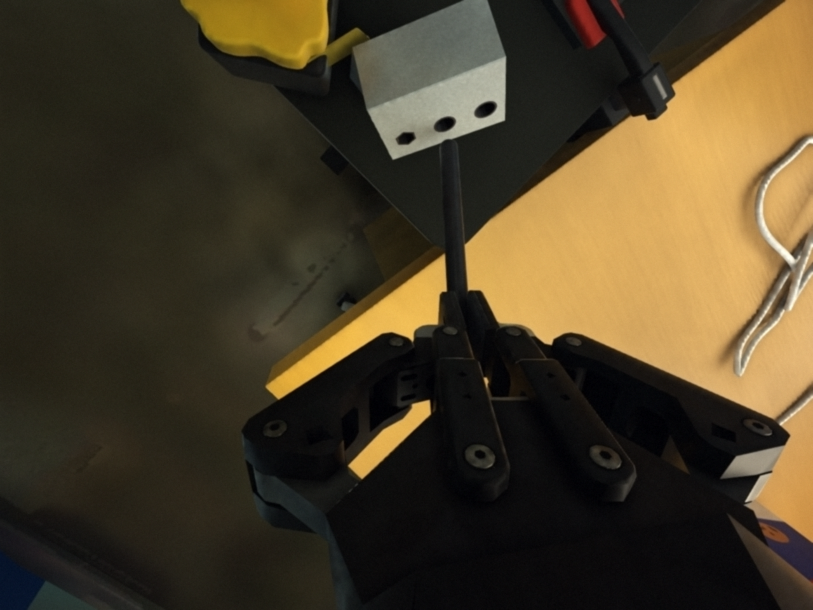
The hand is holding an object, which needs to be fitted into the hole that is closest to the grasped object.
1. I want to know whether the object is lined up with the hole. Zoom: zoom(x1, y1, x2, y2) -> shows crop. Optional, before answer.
zoom(400, 70, 520, 190)
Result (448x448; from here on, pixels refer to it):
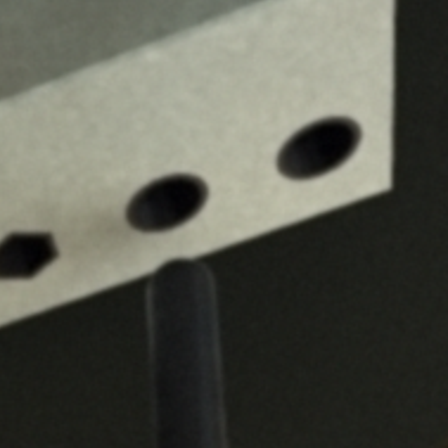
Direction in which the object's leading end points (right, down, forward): [0.00, -0.92, 0.38]
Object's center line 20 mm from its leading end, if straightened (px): (211, 391)
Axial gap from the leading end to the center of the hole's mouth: 10.6 mm
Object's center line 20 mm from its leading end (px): (185, 379)
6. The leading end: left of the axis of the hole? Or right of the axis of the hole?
Left
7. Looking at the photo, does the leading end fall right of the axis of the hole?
No
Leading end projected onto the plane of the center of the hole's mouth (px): (163, 214)
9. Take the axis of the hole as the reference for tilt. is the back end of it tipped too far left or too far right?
left
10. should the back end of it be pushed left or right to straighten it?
right
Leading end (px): (179, 274)
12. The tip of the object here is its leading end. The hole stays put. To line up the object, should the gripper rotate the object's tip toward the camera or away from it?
Rotate the tip 13° toward the camera.
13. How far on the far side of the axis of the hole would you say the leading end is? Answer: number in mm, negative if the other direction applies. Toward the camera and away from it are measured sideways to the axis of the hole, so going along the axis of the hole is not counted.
2.1
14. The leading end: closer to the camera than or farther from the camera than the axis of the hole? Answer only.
Farther
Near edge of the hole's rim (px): (161, 182)
